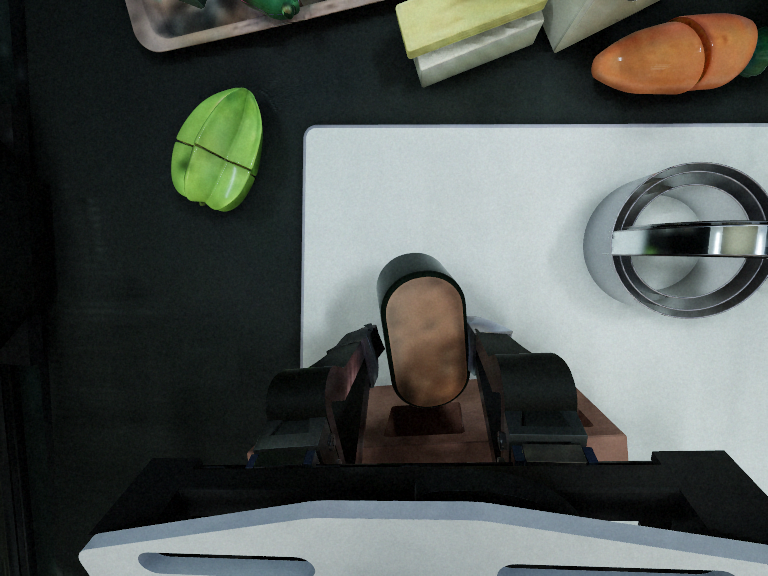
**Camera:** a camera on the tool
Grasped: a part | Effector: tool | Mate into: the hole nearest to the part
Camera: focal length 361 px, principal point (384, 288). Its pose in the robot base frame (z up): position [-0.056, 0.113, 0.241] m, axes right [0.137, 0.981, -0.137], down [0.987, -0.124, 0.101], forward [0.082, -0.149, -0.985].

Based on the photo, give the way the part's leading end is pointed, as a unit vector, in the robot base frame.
[0.96, -0.03, -0.27]
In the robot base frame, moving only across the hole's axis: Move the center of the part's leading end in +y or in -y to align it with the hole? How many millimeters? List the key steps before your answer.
Move right ≈ -3.7 mm, along [0.01, 1.00, -0.07]
Move away from the camera ≈ 0.0 mm, along [0.00, -0.07, -1.00]
y: -3.7 × 1.0 + 0.0 × -0.07 = -3.7 mm
Final answer: -y, 3.7 mm
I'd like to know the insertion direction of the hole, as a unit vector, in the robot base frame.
[1.00, -0.01, 0.00]
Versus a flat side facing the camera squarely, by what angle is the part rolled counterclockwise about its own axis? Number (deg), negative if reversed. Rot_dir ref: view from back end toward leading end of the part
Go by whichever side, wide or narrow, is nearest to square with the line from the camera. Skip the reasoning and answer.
7
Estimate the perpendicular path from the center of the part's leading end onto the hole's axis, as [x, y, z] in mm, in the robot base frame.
[-0.1, -3.7, 0.2]
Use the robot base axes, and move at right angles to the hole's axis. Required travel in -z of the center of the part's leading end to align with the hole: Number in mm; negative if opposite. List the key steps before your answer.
Move right ≈ -3.7 mm, along [0.01, 1.00, -0.07]
Move away from the camera ≈ 0.0 mm, along [0.00, -0.07, -1.00]
z: -3.7 × -0.07 + 0.0 × -1.0 = 0.3 mm
Final answer: -0.3
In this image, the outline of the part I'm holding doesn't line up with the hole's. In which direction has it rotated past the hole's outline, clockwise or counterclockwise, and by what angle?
Counterclockwise, 11°.
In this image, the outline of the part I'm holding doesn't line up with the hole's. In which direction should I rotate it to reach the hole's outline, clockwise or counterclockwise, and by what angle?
Clockwise, 11°.
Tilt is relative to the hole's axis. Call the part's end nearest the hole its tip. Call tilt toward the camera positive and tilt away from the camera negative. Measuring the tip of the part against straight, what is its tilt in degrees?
-16°
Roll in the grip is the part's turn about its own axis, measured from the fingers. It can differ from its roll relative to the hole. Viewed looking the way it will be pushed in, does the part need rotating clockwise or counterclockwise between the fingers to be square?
clockwise
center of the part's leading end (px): (428, 388)
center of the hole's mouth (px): (424, 418)
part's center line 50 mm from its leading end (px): (417, 299)
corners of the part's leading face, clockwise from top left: (408, 372), (436, 367), (451, 406), (418, 411)
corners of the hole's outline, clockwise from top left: (391, 406), (459, 401), (465, 433), (383, 437)
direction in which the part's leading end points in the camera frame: [0.14, 0.93, 0.35]
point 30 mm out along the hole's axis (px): (417, 362)
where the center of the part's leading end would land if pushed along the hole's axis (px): (431, 417)
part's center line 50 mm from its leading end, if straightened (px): (417, 292)
